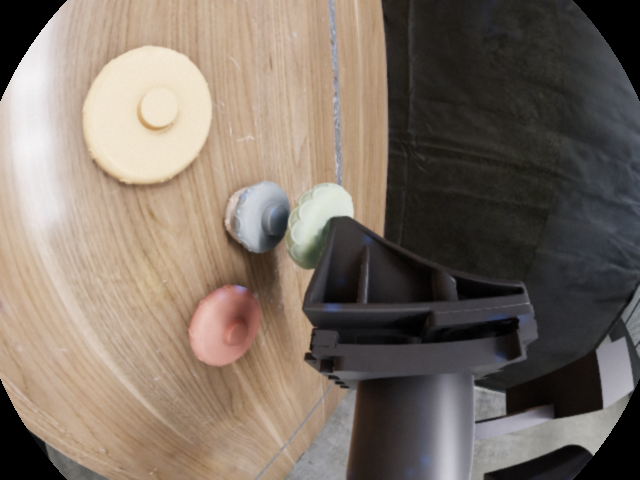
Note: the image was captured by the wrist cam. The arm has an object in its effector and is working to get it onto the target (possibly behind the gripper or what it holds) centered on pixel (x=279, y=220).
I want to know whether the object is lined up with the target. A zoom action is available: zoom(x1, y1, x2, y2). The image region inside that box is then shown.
zoom(240, 180, 360, 300)
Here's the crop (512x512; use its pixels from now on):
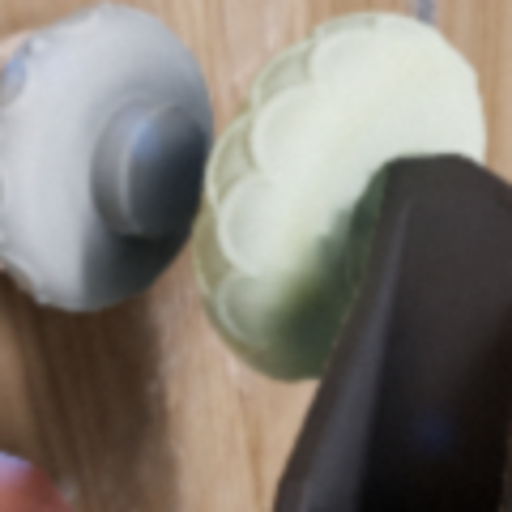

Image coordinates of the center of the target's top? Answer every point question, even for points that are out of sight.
(169, 173)

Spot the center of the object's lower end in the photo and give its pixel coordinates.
(316, 186)

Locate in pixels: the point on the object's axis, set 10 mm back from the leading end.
(359, 205)

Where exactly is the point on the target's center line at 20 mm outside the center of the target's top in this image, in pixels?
(253, 190)

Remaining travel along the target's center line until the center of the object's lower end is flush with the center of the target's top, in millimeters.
30 mm

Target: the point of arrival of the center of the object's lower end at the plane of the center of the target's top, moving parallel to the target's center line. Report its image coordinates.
(189, 161)

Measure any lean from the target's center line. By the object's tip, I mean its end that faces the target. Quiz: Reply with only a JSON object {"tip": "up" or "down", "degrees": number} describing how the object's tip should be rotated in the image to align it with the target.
{"tip": "down", "degrees": 10}

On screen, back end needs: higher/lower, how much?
Higher, 10°

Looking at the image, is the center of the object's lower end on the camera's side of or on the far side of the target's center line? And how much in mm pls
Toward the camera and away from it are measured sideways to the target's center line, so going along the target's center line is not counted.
Far side, 5 mm

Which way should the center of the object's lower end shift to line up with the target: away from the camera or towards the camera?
Towards

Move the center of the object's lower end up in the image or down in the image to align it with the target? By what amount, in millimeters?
Down, 3 mm

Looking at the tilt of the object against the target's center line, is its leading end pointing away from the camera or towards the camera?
Away

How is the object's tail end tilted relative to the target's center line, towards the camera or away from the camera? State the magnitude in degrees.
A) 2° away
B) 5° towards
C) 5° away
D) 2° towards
B
